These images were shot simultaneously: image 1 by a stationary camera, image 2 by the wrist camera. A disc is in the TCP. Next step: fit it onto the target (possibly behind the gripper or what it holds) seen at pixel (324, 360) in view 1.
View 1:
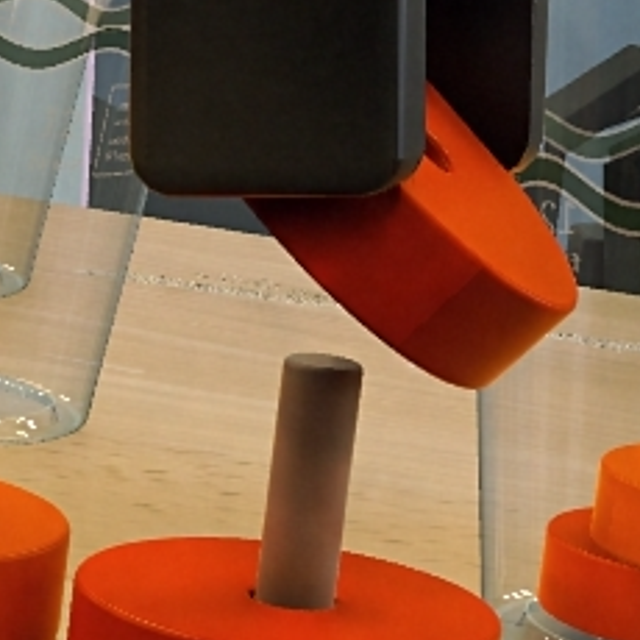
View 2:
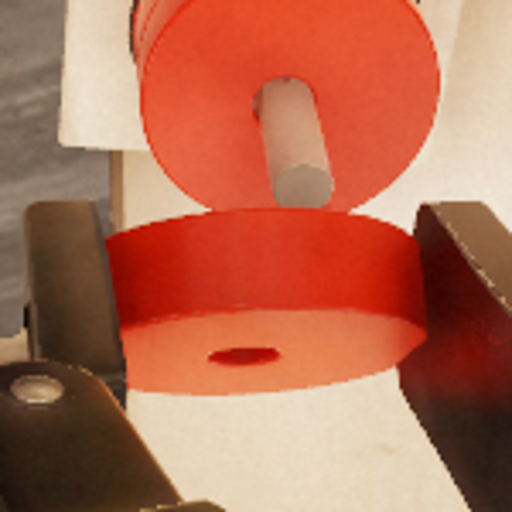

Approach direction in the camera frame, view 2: [0.04, -0.55, 0.83]
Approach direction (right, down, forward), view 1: [-0.11, 0.97, 0.20]
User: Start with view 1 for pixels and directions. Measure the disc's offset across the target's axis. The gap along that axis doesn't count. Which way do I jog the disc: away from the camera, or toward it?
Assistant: away
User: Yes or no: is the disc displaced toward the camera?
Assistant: Yes
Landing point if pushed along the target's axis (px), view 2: (233, 200)
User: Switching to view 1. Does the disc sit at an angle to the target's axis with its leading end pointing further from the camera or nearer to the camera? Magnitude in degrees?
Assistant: Further, 8°
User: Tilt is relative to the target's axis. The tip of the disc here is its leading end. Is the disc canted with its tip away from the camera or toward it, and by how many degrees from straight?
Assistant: Tip away from the camera, 8°
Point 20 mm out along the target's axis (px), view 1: (353, 126)
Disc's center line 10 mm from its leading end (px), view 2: (248, 355)
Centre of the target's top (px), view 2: (303, 191)
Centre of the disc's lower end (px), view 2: (242, 263)
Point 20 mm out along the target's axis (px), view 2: (324, 290)
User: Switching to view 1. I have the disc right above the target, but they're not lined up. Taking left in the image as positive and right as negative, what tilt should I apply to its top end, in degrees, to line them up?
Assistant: 39°
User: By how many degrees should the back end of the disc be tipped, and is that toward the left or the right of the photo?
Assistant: 39°, toward the left.
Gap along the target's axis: 13.0 mm
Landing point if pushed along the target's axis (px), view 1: (313, 377)
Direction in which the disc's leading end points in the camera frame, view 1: [-0.69, 0.65, 0.31]
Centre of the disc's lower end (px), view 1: (333, 221)
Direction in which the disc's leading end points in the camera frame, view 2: [-0.03, -0.95, 0.30]
